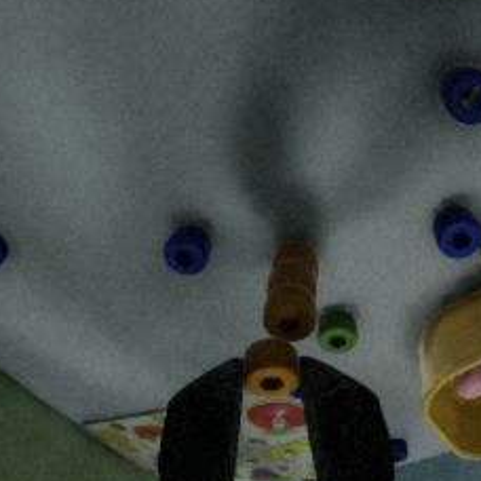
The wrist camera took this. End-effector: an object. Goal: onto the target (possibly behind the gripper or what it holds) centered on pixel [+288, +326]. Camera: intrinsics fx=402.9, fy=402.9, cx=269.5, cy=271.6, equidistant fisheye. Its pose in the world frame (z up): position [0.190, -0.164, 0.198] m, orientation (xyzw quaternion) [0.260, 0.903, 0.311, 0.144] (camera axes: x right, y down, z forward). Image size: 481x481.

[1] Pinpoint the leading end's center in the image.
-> (270, 353)
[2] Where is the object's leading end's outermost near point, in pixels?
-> (272, 336)
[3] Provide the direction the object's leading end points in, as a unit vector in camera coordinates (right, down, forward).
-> [-0.03, -0.63, 0.77]
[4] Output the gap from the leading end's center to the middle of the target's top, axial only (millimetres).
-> 11.4
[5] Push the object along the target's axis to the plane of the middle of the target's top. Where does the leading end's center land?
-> (272, 336)
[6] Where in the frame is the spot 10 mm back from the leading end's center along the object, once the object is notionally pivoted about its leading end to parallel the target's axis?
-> (268, 369)
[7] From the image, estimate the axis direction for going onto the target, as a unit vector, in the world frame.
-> [0.00, 0.00, -1.00]
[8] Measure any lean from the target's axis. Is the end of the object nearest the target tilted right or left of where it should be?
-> left
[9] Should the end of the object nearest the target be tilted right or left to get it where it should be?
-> right
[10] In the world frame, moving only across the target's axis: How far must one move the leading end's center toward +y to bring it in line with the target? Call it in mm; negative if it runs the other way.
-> -2.8
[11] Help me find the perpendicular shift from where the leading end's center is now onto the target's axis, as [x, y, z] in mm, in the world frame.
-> [-11.6, -2.8, 0.0]
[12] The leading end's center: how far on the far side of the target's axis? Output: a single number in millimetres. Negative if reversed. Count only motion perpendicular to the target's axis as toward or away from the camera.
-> +9.3
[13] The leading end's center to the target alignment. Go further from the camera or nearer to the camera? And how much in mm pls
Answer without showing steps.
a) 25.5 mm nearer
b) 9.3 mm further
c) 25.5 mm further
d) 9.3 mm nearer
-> d
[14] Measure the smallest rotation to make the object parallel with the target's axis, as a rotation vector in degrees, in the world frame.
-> [4, 6, 0]
